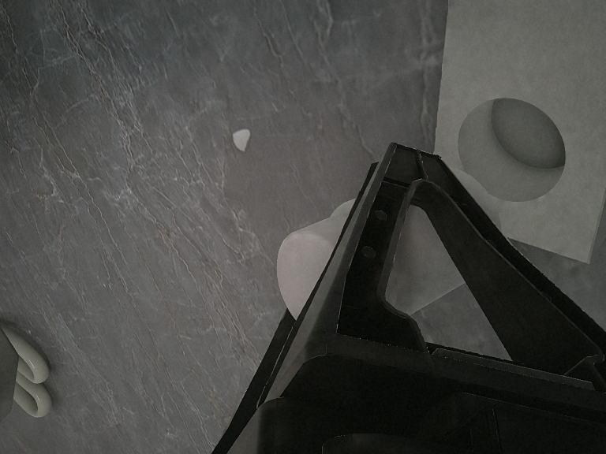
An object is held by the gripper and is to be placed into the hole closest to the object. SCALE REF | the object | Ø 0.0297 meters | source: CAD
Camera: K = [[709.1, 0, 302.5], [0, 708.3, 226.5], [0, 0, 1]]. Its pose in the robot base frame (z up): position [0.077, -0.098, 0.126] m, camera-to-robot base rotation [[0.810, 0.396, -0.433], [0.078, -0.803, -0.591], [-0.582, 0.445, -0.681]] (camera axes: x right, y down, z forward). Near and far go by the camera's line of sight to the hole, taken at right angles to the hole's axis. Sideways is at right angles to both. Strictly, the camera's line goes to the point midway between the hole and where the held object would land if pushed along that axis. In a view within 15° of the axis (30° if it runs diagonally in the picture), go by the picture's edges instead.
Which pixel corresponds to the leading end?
(455, 220)
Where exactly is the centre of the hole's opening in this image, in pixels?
(509, 151)
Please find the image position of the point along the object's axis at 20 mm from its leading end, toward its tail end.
(406, 244)
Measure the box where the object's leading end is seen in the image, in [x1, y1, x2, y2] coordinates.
[411, 166, 503, 272]
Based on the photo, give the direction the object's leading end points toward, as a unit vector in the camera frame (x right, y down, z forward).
[0.73, -0.29, 0.62]
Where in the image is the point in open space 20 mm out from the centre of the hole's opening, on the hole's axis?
(480, 178)
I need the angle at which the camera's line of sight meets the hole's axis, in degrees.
31°
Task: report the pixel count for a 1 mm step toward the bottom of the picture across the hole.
3.5
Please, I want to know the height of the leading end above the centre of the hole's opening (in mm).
35.7 mm
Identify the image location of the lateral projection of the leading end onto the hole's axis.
(455, 203)
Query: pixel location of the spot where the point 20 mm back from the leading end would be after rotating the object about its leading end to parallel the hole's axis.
(418, 257)
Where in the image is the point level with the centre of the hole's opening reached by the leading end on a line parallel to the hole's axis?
(508, 167)
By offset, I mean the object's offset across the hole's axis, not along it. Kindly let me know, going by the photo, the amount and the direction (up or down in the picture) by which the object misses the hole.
Down, 3.0 mm
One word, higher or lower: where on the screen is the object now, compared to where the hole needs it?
lower
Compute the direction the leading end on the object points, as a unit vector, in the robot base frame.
[0.20, -0.07, -0.98]
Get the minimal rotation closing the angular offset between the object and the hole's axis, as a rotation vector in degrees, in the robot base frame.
[4, 12, 0]
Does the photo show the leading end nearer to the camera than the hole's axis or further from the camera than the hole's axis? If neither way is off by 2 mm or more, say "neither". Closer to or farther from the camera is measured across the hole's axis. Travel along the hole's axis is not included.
further
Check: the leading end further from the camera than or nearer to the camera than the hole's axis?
further
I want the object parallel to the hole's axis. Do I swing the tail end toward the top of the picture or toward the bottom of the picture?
down
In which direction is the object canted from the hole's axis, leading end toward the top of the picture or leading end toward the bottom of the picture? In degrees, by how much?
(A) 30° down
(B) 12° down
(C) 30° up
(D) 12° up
B
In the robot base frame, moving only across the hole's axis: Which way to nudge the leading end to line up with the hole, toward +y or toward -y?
+y
